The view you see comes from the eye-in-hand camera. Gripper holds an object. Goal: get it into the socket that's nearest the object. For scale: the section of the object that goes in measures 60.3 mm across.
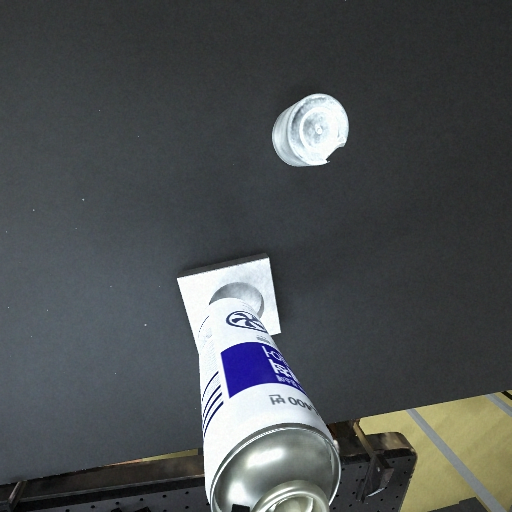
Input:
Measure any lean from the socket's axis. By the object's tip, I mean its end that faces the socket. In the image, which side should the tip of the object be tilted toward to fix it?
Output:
Right

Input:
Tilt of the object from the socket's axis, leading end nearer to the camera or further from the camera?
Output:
further

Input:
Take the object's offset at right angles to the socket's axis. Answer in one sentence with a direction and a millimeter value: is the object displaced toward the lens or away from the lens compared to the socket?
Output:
It is displaced 4 mm toward the lens.

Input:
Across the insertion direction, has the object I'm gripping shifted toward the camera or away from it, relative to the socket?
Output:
It has shifted toward the camera.

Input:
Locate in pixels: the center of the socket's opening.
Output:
(236, 308)

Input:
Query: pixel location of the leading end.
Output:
(228, 324)

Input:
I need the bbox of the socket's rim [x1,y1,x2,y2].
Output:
[208, 282, 264, 332]

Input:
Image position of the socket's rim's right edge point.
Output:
(264, 301)

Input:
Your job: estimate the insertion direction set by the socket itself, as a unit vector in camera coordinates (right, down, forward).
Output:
[-0.19, -0.30, 0.94]

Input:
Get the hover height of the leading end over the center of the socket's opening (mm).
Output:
36 mm

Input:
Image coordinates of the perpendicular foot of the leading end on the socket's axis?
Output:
(241, 324)

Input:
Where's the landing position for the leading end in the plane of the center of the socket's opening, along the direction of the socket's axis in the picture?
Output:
(225, 307)
